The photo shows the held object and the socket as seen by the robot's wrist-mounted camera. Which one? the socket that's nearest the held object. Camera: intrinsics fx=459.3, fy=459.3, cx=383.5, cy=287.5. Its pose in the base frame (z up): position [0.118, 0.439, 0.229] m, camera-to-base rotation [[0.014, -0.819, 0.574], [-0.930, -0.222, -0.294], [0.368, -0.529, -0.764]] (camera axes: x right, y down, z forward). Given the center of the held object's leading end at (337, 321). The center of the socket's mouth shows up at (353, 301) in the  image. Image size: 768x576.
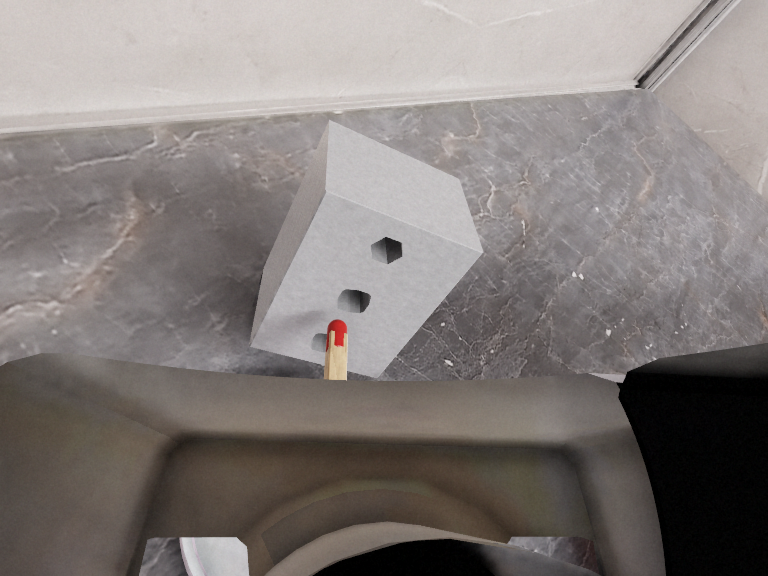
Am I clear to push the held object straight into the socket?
Not yet. Move the held object 6 mm to the right. Then guide it straight in.

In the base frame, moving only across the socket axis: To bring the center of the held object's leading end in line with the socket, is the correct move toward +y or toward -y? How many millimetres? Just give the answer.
-y, 6 mm

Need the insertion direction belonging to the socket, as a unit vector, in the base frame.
[0.98, 0.00, -0.20]

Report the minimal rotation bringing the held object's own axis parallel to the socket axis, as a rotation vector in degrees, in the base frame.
[0, 1, 1]

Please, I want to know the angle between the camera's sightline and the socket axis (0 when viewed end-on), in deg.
46.0 degrees

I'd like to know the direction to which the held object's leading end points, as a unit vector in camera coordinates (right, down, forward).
[-0.04, -0.71, 0.71]

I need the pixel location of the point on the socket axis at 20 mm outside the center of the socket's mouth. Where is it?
(354, 342)

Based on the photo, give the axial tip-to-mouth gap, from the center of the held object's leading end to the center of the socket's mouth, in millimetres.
11 mm

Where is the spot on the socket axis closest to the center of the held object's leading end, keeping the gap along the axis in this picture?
(353, 322)

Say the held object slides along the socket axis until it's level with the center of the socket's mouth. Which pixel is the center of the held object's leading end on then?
(338, 300)
